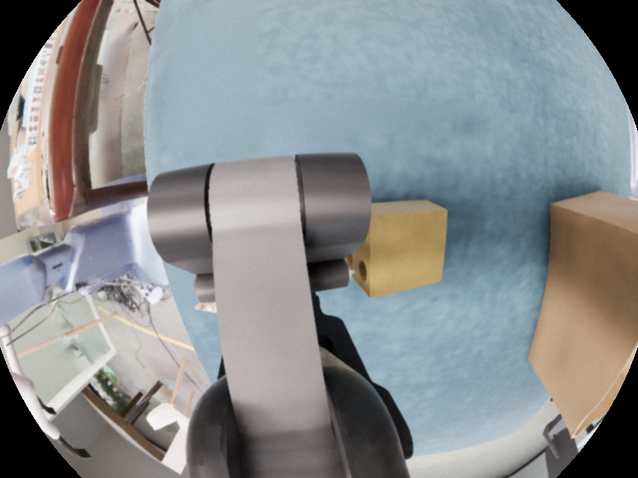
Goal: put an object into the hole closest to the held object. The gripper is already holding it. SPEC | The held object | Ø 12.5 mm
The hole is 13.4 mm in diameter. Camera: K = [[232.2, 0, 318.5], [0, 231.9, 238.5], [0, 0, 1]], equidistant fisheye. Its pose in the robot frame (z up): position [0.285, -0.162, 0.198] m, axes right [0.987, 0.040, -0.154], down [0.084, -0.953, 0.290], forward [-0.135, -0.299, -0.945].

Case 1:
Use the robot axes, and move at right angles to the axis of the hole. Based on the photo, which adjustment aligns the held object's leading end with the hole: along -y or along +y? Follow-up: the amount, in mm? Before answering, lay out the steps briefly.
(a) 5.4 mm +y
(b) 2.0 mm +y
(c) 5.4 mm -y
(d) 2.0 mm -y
Move toward the bottom of the picture ≈ 0.9 mm, along [0.25, -0.88, 0.41]
Move to the far side ≈ 2.5 mm, along [-0.27, -0.47, -0.84]
y: 0.9 × -0.88 + 2.5 × -0.47 = -2.0 mm
Answer: d
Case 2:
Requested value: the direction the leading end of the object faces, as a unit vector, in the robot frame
[0.83, 0.08, -0.55]
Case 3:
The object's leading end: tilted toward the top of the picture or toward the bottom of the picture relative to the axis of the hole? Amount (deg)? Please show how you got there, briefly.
Leading end at (354,270)
50 mm back along its center line: (277,290)
If it were straight, that would be at (274,282)
The difference has a component of 7.8 px toward the bottom of the picture
At about 1.72 px/mm, that's 7.8 / 1.72 = 4.5 mm
Its tail end leans asin(4.5 / 50) = 5° that way, so its leading end points toward the top of the picture
Answer: 5° up
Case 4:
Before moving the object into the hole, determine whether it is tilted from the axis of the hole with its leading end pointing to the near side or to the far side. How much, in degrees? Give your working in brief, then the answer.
If it were straight, the object would be seen about 72° from end-on
It's seen about 61° from end-on
Its tail end leans 72 - 61 = 11° to the near side, so its leading end points to the far side
Answer: 11° to the far side
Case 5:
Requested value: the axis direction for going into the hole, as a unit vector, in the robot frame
[0.93, 0.10, -0.36]
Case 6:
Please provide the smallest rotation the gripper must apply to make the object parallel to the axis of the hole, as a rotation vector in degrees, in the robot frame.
[1, -13, 0]
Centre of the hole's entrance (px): (362,270)
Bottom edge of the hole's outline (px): (364,280)
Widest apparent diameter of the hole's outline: 20 px
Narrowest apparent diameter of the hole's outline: 7 px
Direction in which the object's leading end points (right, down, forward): [0.91, -0.17, 0.39]
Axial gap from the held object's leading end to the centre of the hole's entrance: 6.6 mm
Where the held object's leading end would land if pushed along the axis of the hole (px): (363,269)
